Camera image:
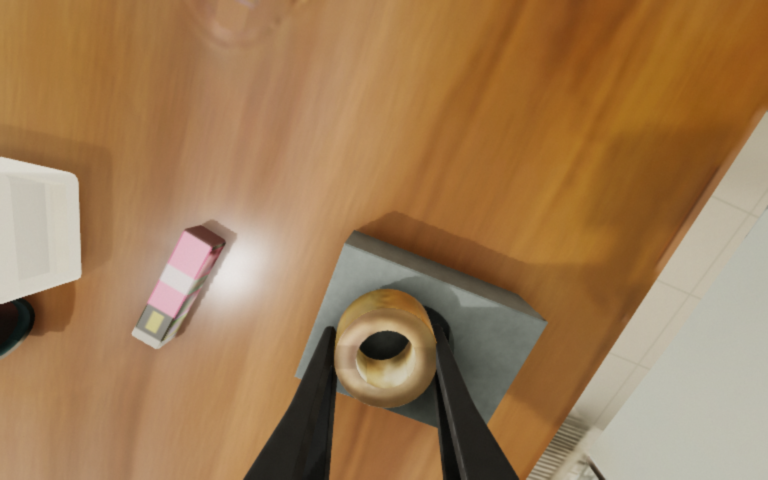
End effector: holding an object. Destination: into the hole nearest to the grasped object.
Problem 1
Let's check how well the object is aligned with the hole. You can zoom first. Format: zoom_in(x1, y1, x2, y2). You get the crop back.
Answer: zoom_in(240, 200, 500, 460)
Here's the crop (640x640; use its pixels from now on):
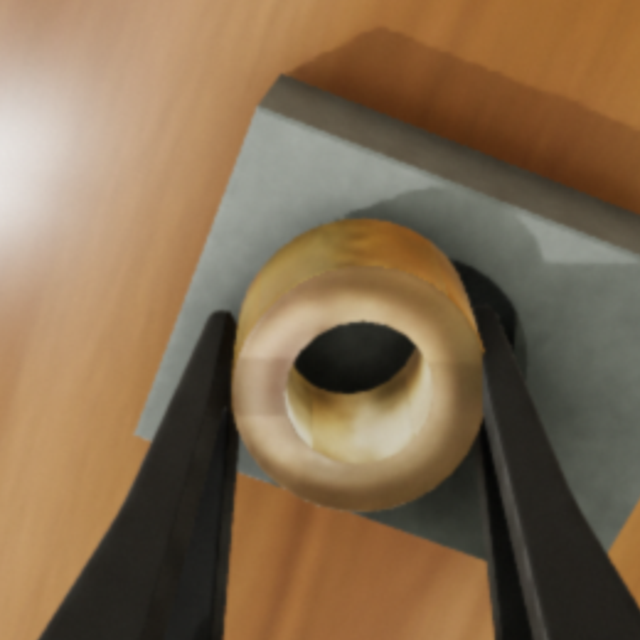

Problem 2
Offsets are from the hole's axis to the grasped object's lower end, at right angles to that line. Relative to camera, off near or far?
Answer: Near

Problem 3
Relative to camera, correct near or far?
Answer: Far

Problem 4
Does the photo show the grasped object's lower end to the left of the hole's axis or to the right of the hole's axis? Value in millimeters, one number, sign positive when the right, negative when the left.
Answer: -10
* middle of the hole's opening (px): [403, 371]
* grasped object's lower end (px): [351, 333]
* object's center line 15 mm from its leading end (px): [349, 385]
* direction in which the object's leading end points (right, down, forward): [0.02, -0.23, 0.97]
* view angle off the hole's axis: 35.1°

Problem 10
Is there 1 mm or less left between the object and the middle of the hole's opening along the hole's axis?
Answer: yes
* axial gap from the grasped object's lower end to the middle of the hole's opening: 1 mm
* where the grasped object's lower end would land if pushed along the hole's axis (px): [351, 330]
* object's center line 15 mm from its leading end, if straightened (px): [347, 384]
